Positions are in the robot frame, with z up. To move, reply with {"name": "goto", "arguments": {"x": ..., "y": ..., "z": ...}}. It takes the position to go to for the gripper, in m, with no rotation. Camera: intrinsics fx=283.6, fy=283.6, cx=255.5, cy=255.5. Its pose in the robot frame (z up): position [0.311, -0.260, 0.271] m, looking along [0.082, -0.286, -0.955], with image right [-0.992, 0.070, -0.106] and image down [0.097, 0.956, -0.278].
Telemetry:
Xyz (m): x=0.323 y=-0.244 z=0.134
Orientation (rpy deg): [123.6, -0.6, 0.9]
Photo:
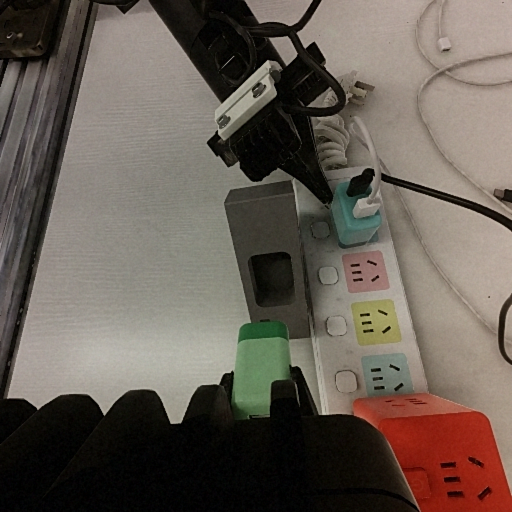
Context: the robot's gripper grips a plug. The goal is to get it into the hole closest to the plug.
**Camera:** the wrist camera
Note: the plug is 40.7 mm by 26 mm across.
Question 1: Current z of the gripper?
0.134 m
